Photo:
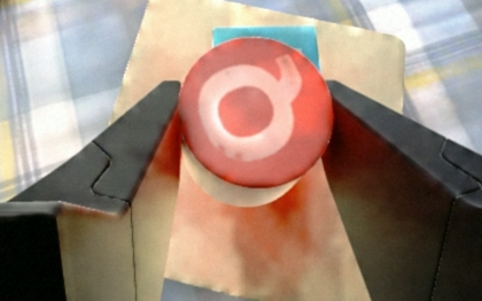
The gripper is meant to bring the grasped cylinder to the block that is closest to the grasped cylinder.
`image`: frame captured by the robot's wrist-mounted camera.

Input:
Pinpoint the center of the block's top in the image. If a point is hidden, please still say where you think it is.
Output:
[268, 74]
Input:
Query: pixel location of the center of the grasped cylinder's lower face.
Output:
[243, 141]
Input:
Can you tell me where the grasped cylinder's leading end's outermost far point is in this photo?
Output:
[260, 85]
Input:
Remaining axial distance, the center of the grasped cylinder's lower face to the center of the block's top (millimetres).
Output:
3 mm
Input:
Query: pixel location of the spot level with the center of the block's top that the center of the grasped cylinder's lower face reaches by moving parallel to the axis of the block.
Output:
[242, 144]
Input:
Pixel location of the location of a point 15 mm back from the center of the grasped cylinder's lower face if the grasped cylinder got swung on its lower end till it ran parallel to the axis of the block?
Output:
[248, 125]
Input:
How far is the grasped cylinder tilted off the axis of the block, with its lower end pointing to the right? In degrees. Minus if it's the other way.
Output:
-1
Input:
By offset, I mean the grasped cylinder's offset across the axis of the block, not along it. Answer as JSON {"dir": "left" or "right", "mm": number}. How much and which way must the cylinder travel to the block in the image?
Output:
{"dir": "right", "mm": 1}
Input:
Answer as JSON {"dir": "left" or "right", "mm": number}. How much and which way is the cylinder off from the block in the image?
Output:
{"dir": "left", "mm": 1}
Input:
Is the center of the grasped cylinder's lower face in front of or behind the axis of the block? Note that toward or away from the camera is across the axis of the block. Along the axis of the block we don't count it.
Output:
in front
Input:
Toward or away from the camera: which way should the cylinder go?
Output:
Away from the camera
